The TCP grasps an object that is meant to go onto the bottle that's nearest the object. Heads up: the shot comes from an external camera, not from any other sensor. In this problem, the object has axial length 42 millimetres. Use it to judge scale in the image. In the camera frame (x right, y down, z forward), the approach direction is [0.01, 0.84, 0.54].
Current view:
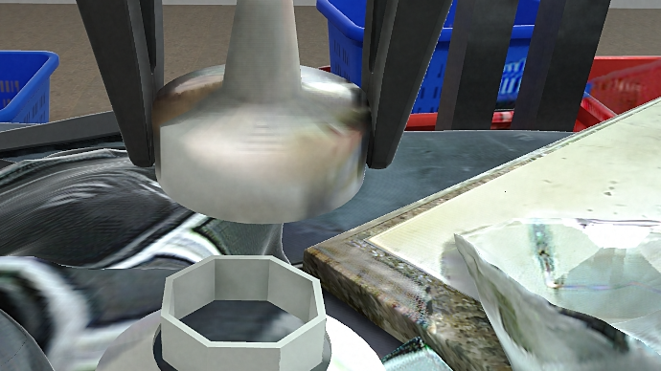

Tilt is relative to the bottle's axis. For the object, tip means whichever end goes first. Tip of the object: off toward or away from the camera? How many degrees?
Away, 5°
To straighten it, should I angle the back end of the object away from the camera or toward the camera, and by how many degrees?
Away from the camera, 5 degrees
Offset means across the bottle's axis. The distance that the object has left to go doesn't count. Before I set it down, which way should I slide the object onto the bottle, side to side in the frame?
Left
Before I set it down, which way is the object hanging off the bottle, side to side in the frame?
Right
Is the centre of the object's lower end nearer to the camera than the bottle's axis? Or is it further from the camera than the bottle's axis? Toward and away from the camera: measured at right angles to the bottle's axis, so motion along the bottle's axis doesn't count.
Further
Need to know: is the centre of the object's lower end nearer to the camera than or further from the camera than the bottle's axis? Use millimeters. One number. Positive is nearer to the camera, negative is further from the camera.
-9.9
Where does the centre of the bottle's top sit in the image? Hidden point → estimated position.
(242, 296)
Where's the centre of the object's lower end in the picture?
(258, 170)
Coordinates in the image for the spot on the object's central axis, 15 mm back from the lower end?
(261, 90)
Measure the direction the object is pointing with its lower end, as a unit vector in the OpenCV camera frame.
[0.01, 0.79, 0.62]
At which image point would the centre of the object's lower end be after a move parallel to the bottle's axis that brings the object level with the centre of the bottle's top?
(255, 268)
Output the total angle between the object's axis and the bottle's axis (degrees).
5°
